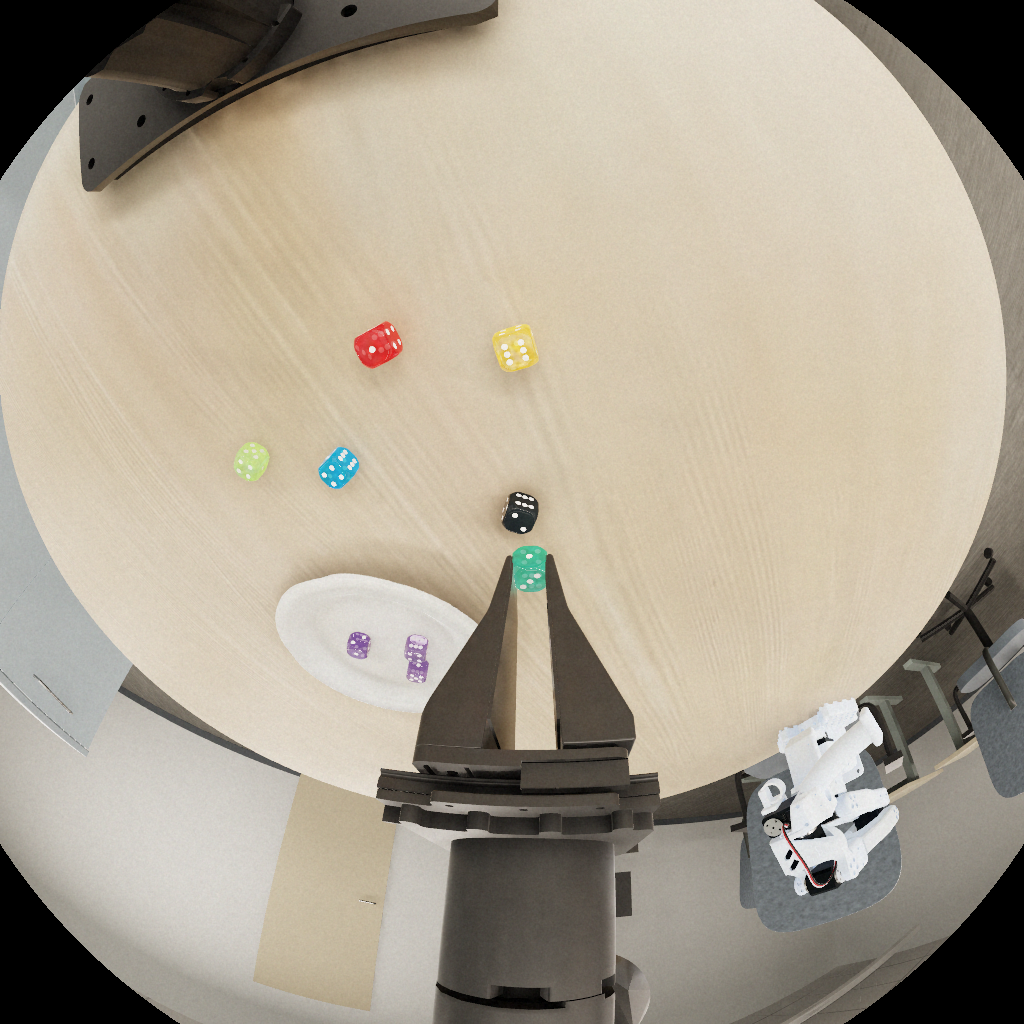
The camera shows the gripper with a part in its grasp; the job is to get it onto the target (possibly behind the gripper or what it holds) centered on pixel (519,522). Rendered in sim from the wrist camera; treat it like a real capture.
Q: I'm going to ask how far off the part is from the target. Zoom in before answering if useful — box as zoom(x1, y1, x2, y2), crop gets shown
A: zoom(470, 480, 600, 610)
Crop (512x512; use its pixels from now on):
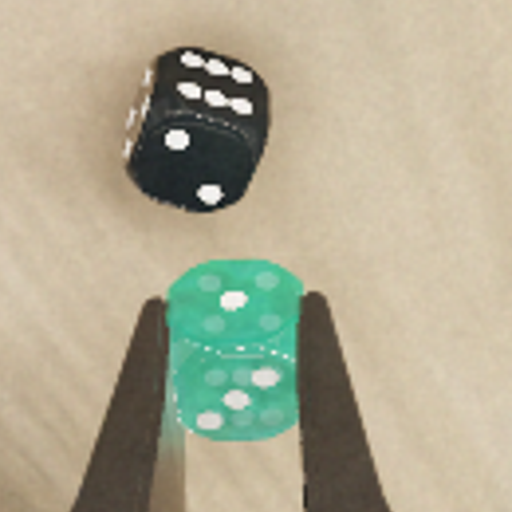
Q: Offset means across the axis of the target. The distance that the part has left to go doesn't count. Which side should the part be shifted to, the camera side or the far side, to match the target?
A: The camera side, 4.4 mm.
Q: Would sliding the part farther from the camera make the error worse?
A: Yes
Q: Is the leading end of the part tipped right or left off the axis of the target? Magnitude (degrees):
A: 1° right
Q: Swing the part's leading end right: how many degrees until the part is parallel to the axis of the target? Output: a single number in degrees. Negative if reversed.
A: -1
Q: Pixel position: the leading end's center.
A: (239, 302)
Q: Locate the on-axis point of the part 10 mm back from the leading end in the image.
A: (237, 370)
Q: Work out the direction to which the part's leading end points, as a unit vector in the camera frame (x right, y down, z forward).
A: [0.06, -0.60, 0.79]
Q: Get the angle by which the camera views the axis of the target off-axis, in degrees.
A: 38
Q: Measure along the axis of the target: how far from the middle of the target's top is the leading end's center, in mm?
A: 17.2 mm
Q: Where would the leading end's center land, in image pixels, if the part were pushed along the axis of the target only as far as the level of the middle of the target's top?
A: (241, 199)
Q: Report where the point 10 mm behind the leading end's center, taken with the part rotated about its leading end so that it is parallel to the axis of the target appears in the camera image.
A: (239, 369)
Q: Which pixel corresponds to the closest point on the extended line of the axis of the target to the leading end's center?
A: (189, 269)
